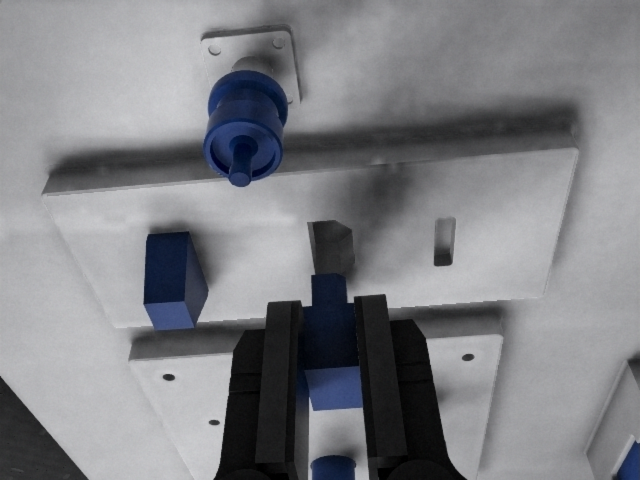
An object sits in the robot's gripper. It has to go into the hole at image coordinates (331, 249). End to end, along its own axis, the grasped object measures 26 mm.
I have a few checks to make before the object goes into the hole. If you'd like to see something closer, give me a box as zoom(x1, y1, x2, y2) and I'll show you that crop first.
zoom(190, 120, 490, 420)
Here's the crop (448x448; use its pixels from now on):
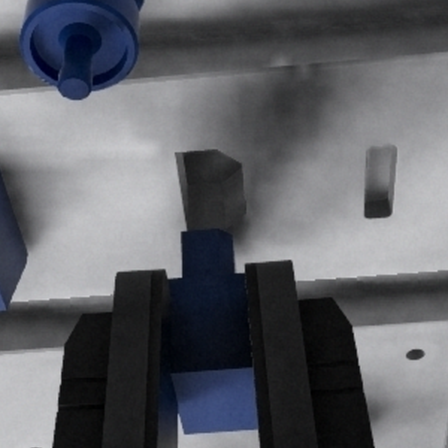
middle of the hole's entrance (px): [211, 193]
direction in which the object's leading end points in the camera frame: [-0.03, -0.78, 0.63]
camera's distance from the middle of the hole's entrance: 15.0 cm
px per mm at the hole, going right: 6.2
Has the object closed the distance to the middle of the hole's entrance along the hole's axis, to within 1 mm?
no
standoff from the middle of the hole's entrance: 5 mm
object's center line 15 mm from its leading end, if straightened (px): [213, 333]
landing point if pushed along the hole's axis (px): [209, 235]
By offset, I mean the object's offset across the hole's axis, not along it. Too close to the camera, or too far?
Too far.
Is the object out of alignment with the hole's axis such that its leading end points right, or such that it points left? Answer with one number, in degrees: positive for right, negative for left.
-1
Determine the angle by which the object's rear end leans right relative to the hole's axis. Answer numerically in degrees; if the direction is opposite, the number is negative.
1
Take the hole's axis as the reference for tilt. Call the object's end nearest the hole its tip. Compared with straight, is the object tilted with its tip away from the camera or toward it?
It's tilted with its tip toward the camera.
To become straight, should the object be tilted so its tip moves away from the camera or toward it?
It should be tilted so its tip moves away from the camera.
